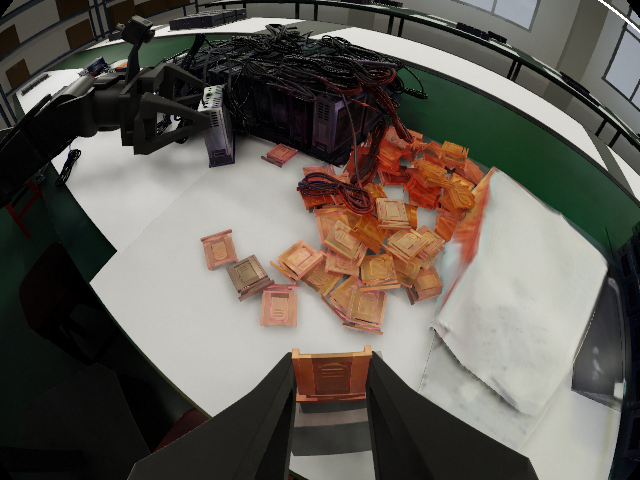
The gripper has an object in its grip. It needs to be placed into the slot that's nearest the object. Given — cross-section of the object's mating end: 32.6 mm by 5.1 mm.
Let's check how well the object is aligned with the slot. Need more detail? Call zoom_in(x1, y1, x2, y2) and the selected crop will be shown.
zoom_in(230, 300, 390, 460)
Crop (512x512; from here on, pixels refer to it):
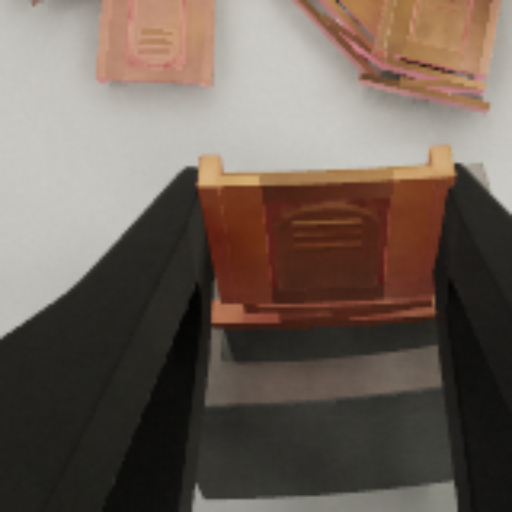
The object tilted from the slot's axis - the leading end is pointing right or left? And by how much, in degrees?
left, 4°
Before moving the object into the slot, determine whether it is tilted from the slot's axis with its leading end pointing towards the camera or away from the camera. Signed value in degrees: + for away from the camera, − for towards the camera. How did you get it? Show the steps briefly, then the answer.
If it were straight, the object would be seen about 38° from end-on
It's seen about 28° from end-on
Its tail end leans 38 - 28 = 10° towards the camera, so its leading end points away from the camera
Final answer: 10
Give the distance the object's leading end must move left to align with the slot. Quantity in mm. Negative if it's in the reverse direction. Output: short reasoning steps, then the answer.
Leading end at [327, 315], slot at [343, 335]
Gap along the axis ≈ 5.2 mm
Pushed straight in, it lands at [331, 335]
Its miss has a component of 11.9 px left
Scale that way ≈ 6.88 px/mm
Offset = 11.9 / 6.88 = 1.7 mm
Final answer: -1.7
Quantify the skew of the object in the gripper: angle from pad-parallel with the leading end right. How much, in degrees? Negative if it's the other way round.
0
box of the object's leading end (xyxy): [212, 296, 443, 329]
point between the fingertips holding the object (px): [322, 203]
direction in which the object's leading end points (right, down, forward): [0.04, 0.88, 0.47]
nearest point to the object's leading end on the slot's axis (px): [340, 315]
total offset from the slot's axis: 1.7 mm
